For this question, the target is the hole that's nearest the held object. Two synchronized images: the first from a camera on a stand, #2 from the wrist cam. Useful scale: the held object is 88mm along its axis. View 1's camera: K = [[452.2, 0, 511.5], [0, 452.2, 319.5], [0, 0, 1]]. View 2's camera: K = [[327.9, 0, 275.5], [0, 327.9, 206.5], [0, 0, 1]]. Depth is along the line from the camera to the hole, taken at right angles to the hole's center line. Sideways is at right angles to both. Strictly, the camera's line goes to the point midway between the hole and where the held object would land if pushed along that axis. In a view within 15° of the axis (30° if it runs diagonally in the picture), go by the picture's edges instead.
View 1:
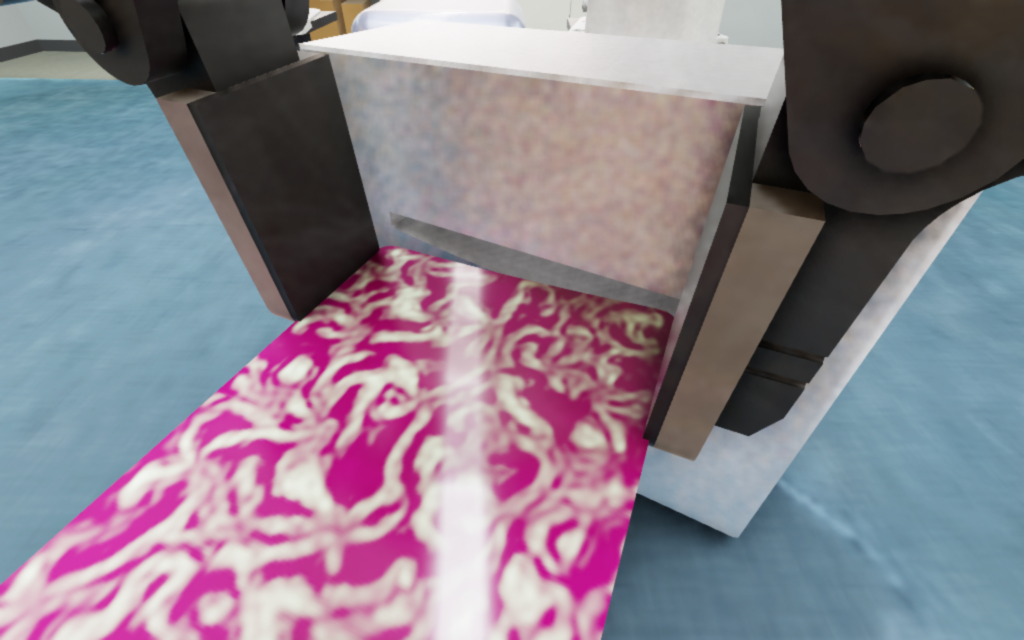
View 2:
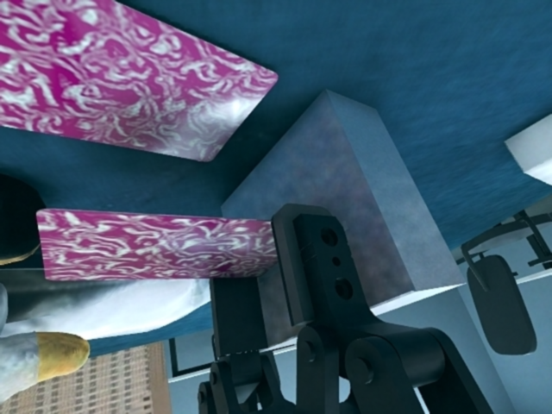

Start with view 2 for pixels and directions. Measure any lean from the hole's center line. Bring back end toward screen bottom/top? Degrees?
Toward screen bottom, 2°
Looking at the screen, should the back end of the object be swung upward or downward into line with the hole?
downward
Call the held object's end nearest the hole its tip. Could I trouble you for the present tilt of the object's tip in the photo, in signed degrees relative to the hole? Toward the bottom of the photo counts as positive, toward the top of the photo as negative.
+2°
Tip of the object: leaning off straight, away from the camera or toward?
Toward
